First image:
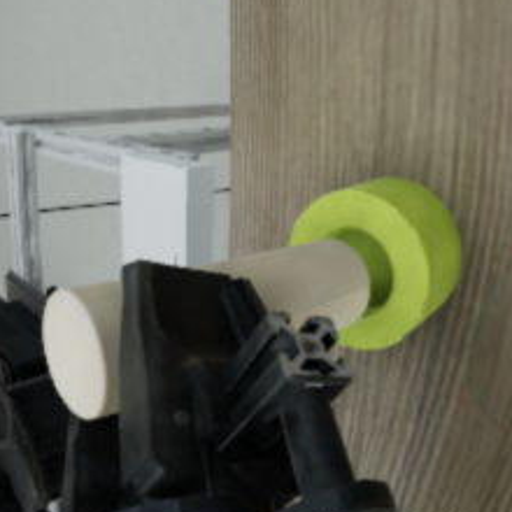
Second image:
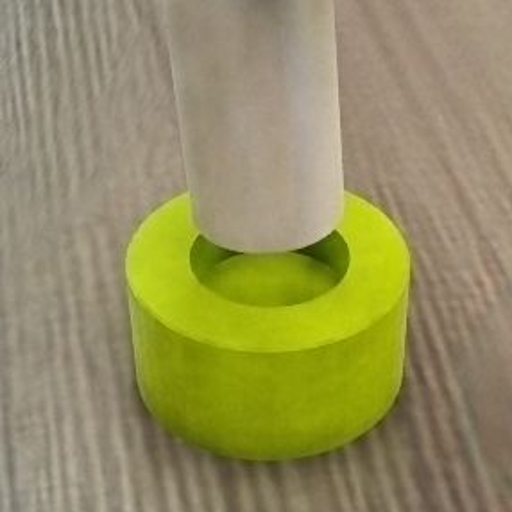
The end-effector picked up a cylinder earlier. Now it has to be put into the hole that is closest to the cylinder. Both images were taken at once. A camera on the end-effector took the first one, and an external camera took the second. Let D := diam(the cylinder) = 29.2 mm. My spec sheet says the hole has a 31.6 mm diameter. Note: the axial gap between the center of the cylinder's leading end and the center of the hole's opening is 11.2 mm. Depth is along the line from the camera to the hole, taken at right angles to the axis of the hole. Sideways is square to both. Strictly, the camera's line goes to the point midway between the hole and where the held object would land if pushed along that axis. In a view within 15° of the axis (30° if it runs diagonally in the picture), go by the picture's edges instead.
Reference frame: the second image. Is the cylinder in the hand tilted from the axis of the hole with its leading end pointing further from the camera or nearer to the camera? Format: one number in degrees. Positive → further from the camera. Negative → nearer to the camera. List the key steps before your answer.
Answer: If it were straight, the cylinder would be seen about 53° from end-on
It's seen about 56° from end-on
Its tail end leans 56 - 53 = 3° further from the camera, so its leading end points nearer to the camera
Answer: -3

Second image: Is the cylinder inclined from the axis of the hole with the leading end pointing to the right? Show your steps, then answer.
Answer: Leading end at [269, 212]
30 mm back along its center line: [256, 75]
If it were straight, that would be at [267, 80]
The difference has a component of 10.9 px to the left
At about 5.64 px/mm, that's 10.9 / 5.64 = 1.9 mm
Its tail end leans asin(1.9 / 30) = 4° that way, so its leading end points to the right
Answer: Yes

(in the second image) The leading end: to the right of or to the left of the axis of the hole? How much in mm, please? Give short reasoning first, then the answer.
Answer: Leading end at [269, 212], hole at [270, 255]
Gap along the axis ≈ 11.2 mm
Pushed straight in, it lands at [269, 256]
Its miss has a component of 1.0 px to the left
Scale that way ≈ 5.09 px/mm
Offset = 1.0 / 5.09 = 0.2 mm
Answer: 0.2 mm left
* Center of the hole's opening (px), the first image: [351, 273]
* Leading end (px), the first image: [332, 283]
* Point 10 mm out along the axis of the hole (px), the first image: [335, 281]
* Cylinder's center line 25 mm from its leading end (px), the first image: [280, 300]
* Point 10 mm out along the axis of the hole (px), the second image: [270, 216]
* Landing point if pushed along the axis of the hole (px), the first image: [351, 273]

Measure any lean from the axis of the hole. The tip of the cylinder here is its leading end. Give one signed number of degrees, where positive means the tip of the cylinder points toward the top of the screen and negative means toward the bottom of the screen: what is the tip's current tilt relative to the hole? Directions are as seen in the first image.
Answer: -5

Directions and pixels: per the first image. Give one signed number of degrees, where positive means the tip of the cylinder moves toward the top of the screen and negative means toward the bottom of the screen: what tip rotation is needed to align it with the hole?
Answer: 5

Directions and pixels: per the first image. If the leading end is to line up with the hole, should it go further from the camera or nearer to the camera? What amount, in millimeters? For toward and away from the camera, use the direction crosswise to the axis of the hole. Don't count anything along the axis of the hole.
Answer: 0.4 mm nearer
